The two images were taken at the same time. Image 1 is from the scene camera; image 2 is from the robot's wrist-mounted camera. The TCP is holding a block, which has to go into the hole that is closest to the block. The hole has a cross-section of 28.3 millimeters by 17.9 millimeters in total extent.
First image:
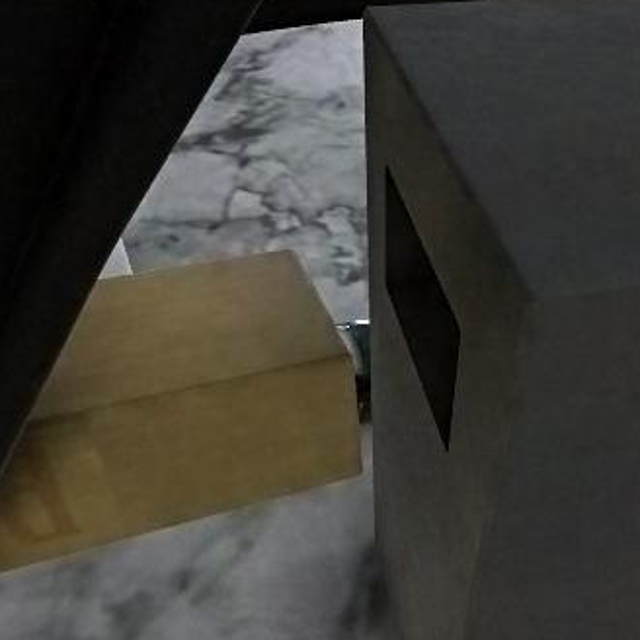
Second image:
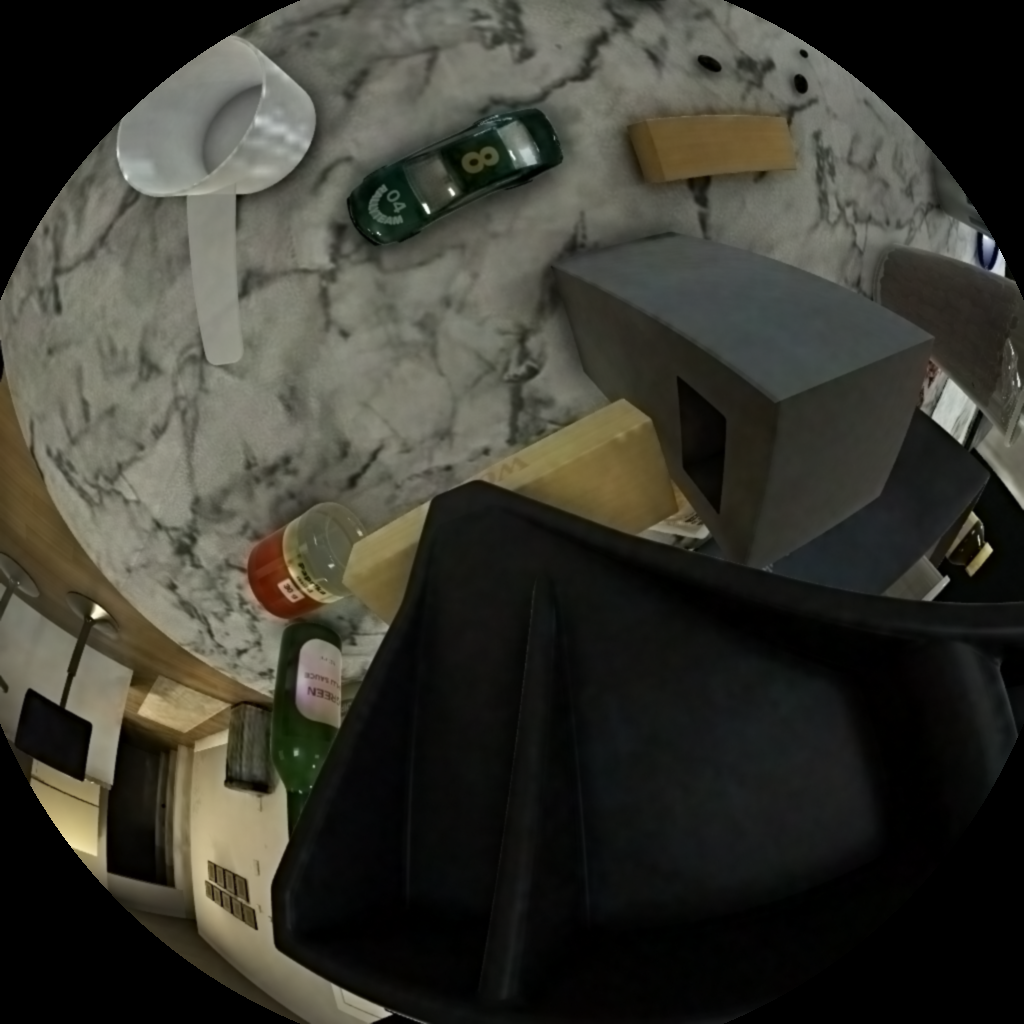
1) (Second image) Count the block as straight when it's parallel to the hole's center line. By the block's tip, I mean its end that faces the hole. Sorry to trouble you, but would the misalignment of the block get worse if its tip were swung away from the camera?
No

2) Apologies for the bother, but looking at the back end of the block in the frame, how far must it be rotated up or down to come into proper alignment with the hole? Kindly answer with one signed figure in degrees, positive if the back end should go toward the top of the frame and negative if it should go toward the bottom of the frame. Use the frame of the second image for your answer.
+4.8°

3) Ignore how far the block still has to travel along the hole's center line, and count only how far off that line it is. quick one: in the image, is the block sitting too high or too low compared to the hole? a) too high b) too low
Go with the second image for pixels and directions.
a

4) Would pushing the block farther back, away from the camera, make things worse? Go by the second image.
Yes
